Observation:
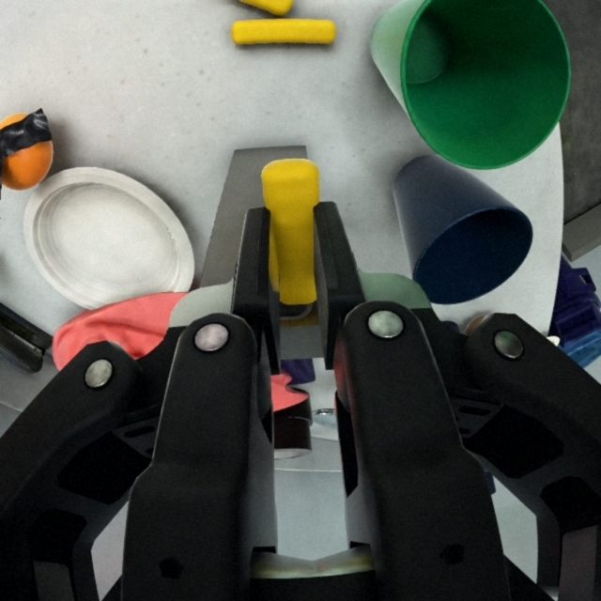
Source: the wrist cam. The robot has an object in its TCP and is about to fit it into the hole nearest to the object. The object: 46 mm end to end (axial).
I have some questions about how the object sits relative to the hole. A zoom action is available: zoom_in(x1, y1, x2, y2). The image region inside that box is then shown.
zoom_in(170, 170, 390, 390)
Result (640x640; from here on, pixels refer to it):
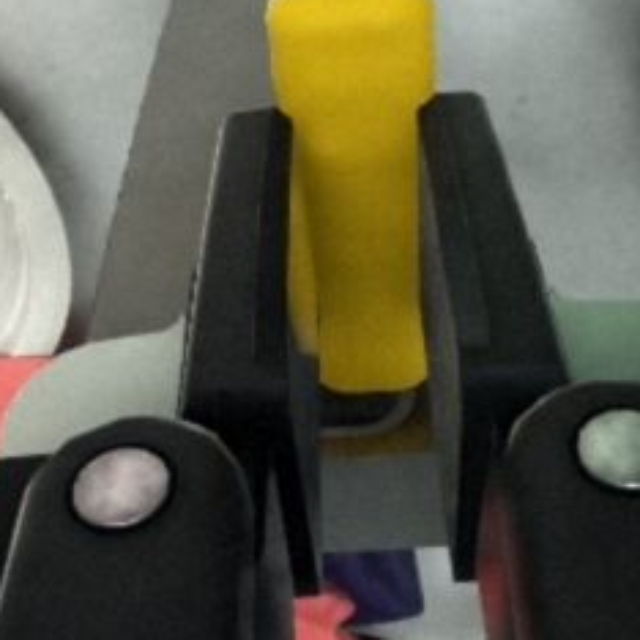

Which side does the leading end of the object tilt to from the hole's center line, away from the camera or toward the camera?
Toward

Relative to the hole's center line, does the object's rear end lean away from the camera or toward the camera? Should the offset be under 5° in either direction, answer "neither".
Away

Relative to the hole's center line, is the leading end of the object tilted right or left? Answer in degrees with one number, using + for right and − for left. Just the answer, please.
1

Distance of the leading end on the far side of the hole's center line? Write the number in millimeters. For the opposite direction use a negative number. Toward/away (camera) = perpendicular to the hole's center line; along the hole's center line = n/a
0
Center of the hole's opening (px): (330, 385)
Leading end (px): (374, 373)
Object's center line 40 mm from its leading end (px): (353, 36)
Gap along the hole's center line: 1 mm
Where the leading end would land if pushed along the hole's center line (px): (374, 380)
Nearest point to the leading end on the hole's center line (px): (330, 379)
